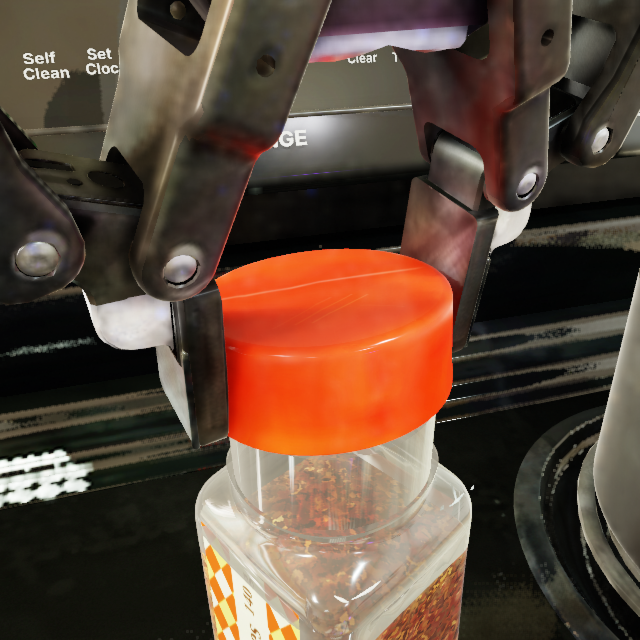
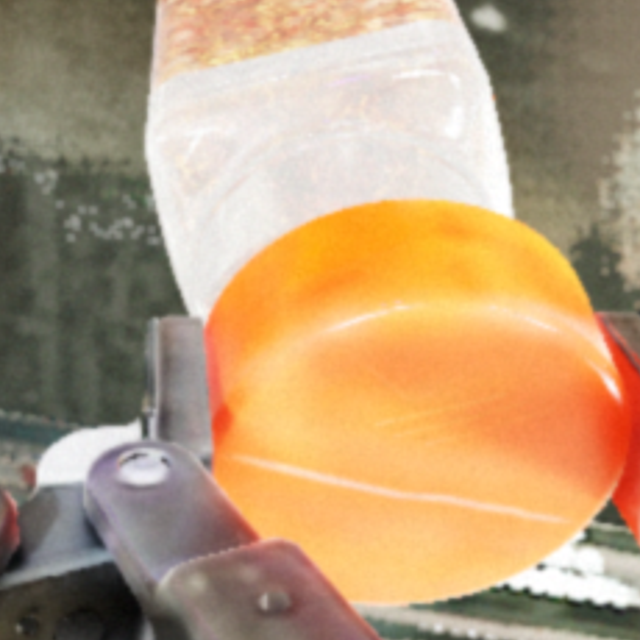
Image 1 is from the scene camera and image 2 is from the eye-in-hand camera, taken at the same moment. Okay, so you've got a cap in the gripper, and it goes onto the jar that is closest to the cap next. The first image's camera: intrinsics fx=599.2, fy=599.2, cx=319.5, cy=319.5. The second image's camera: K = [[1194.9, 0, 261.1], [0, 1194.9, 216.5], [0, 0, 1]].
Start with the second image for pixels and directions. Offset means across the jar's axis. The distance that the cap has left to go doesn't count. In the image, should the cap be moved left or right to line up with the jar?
Left

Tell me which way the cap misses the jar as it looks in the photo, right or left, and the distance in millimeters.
Right, 4 millimeters
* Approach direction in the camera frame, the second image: [-0.04, -0.53, 0.85]
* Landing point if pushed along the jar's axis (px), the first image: [326, 402]
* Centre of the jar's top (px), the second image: [360, 354]
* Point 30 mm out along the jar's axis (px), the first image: [327, 272]
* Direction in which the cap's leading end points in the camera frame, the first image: [0.08, 0.90, 0.42]
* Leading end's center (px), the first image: [326, 379]

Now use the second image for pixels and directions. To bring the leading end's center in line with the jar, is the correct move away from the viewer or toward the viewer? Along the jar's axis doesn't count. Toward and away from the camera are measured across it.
Away

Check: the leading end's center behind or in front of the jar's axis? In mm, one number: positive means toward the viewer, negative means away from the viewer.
3
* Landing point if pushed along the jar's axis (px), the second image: [387, 331]
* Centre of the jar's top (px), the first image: [330, 388]
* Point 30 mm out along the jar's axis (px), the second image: [386, 503]
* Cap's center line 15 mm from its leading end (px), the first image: [320, 319]

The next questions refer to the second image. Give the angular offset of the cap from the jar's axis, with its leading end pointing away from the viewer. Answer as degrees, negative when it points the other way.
-4
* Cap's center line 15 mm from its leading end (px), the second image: [410, 434]
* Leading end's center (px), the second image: [392, 357]
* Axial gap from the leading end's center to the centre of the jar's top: 6 mm

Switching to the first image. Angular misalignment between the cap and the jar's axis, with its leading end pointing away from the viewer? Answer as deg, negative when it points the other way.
-2

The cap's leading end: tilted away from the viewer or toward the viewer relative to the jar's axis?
Toward
